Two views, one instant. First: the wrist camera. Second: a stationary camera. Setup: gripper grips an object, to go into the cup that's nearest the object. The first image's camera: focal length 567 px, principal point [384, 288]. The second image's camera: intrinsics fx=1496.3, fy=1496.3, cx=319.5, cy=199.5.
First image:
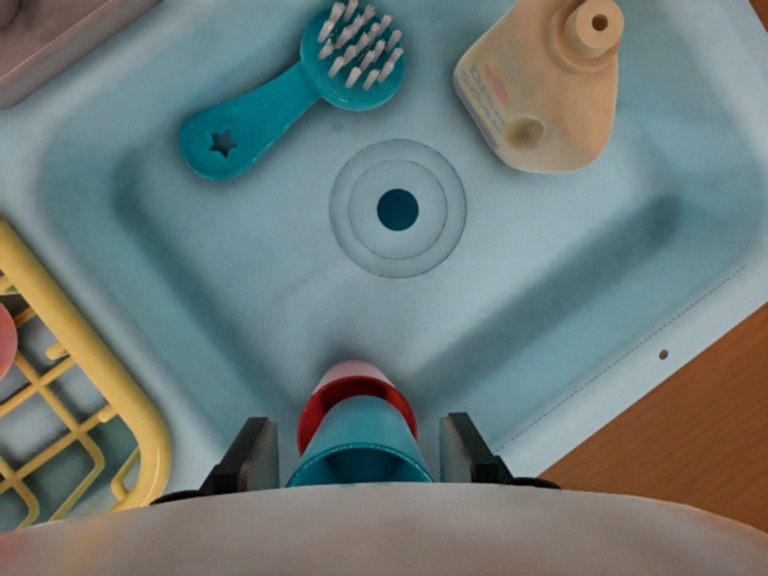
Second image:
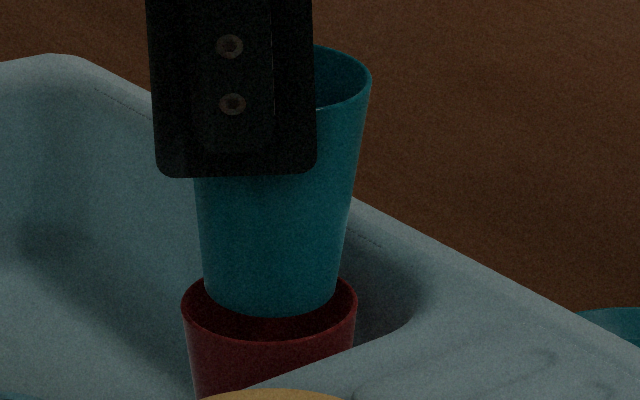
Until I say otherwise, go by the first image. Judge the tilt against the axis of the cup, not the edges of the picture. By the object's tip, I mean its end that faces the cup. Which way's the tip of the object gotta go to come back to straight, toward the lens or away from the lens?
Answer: Away
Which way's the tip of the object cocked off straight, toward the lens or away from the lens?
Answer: Toward
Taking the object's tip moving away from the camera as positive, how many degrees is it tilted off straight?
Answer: -3°
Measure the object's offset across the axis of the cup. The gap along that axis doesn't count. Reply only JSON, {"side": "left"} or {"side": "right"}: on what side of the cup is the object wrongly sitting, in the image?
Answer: {"side": "right"}
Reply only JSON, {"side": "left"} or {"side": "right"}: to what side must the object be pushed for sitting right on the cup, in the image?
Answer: {"side": "left"}
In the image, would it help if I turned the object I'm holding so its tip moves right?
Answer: No
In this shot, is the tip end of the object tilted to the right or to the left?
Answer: It's tilted to the right.
